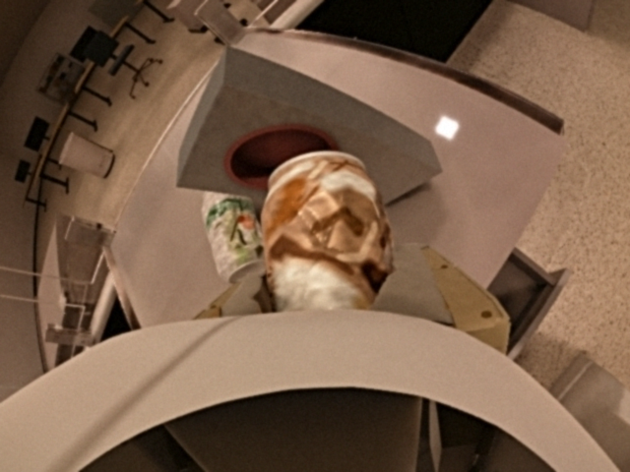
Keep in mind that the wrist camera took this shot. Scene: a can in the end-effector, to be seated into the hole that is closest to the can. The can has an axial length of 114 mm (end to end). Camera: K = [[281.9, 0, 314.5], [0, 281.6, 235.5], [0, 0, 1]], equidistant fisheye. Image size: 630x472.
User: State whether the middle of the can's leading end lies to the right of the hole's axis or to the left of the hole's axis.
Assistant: Right

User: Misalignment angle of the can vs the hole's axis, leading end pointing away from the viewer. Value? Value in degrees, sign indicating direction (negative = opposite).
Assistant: 1

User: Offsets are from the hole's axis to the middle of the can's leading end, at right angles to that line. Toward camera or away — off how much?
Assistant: 11.7 mm toward the camera.

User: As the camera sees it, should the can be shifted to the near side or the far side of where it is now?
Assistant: the far side

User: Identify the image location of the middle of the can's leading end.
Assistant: (317, 180)

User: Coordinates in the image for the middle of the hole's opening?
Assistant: (282, 162)

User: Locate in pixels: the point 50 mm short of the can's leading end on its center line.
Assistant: (332, 268)

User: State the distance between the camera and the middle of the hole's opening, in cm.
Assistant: 17.9 cm

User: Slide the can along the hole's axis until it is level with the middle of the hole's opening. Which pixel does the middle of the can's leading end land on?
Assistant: (311, 147)
